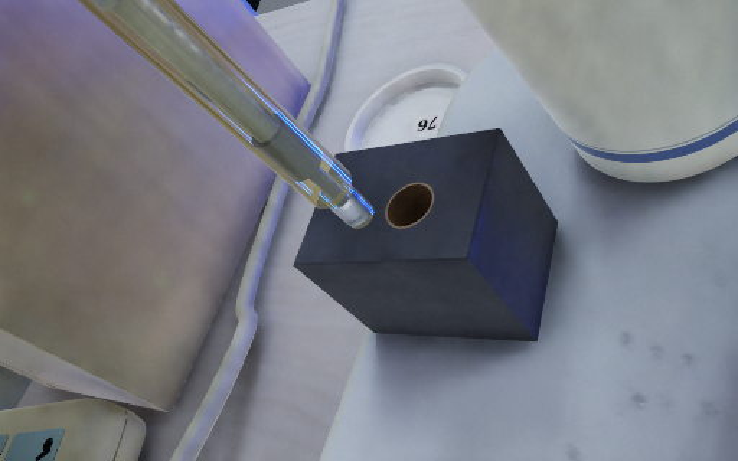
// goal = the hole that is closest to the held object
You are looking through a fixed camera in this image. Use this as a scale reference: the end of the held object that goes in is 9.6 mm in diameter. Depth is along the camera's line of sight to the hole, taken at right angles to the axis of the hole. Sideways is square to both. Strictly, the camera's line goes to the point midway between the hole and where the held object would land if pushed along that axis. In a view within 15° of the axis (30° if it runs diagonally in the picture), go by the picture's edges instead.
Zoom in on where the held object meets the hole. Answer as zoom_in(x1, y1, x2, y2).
zoom_in(210, 100, 500, 390)
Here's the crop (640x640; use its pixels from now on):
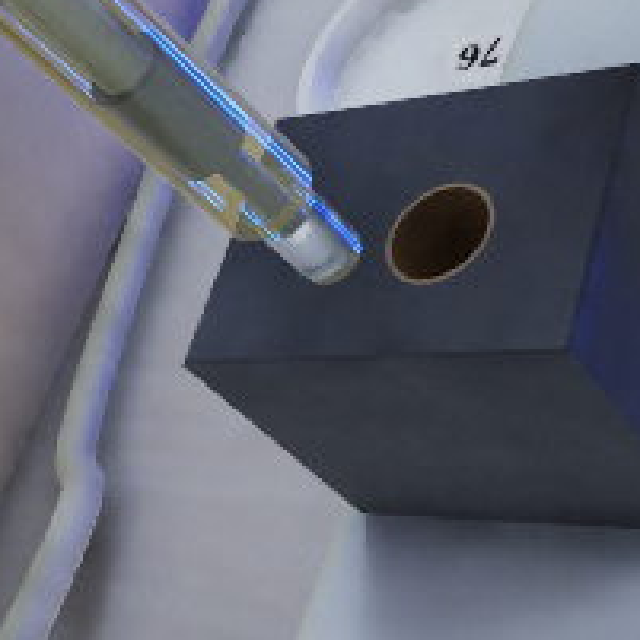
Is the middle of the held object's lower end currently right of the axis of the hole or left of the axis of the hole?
left
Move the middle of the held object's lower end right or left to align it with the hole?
right
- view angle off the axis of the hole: 48°
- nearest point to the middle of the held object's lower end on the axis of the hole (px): (396, 183)
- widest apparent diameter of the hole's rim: 112 px
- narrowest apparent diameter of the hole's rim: 75 px
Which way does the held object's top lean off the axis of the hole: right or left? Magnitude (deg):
left, 2°
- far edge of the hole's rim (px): (413, 206)
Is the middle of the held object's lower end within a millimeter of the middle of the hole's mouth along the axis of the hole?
no
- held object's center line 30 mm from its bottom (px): (130, 70)
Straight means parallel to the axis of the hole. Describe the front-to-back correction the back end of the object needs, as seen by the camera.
Leaning away from the camera
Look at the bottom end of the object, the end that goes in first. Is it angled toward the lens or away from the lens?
away
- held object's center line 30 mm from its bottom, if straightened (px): (137, 54)
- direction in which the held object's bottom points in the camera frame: [0.54, 0.49, 0.69]
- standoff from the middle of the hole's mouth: 8 mm
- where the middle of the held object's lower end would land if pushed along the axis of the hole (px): (380, 304)
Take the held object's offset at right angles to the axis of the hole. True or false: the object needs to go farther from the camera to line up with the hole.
True
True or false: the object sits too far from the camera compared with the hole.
False
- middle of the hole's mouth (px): (439, 232)
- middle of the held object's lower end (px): (334, 257)
